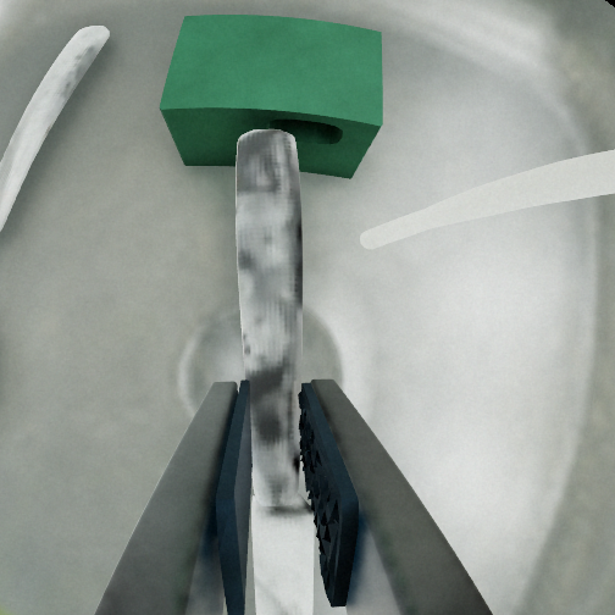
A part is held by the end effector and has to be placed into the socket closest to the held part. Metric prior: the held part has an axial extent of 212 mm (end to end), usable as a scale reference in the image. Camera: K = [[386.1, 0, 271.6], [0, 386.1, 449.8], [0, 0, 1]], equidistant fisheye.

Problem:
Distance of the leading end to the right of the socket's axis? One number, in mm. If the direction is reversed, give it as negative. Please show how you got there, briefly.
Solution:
Leading end at (266, 133), socket at (304, 131)
Gap along the axis ≈ 3.1 mm
Pushed straight in, it lands at (267, 124)
Its miss has a component of 37.6 px to the left
Scale that way ≈ 3.67 px/mm
Offset = 37.6 / 3.67 = 10.2 mm
Final answer: -10.2
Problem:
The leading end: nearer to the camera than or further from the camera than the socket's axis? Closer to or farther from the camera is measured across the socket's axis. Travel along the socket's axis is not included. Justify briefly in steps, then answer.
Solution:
Leading end at (266, 133), socket at (304, 131)
Gap along the axis ≈ 3.1 mm
Pushed straight in, it lands at (267, 124)
Its miss has a component of 3.9 px nearer to the camera
Scale that way ≈ 1.78 px/mm
Offset = 3.9 / 1.78 = 2.2 mm
Final answer: nearer
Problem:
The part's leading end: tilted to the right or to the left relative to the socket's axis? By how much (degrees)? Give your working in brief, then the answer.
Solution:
Leading end at (266, 133)
50 mm back along its center line: (270, 301)
If it were straight, that would be at (248, 303)
The difference has a component of 22.5 px to the right
At about 4.07 px/mm, that's 22.5 / 4.07 = 5.5 mm
Its rear end leans asin(5.5 / 50) = 6° that way, so its leading end points to the left
Final answer: 6 degrees left
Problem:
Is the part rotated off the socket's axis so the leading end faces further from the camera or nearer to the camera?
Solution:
further
